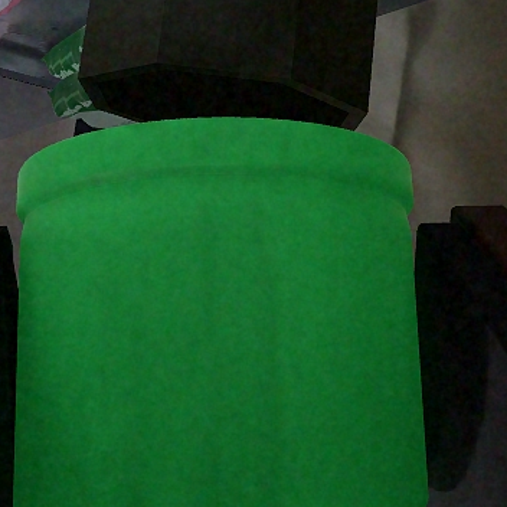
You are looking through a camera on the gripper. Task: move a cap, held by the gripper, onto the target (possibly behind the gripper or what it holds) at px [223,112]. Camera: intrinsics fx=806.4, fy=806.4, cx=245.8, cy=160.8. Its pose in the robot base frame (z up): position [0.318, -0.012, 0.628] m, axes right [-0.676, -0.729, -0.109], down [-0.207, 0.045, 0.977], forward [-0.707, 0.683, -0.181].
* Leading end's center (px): [216, 181]
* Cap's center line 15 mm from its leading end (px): [220, 377]

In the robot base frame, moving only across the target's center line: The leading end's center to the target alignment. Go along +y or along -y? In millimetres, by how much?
2.6 mm +y

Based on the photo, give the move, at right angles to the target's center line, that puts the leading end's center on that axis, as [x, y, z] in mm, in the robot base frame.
[-2.4, 2.6, 0.0]
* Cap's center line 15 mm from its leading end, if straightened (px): [193, 375]

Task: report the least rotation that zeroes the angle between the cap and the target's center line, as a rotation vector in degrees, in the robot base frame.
[-10, 1, 0]

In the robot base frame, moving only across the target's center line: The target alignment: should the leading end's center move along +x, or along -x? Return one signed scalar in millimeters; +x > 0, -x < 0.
-2.4

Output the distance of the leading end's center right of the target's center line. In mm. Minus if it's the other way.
+0.1

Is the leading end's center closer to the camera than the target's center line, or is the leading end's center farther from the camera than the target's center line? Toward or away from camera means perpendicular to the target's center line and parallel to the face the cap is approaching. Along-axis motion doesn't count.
Closer

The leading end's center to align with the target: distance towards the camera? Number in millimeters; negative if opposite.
-3.6

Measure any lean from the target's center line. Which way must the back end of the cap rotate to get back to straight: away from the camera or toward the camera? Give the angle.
Away from the camera, 7°

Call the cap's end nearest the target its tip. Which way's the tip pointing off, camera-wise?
Away from the camera.

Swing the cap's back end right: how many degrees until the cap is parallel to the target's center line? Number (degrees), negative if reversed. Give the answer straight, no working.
-8

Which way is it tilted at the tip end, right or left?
left
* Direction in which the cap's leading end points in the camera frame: [-0.03, -0.96, 0.29]
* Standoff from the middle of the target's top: 6.6 mm
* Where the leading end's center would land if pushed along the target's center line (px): [225, 101]
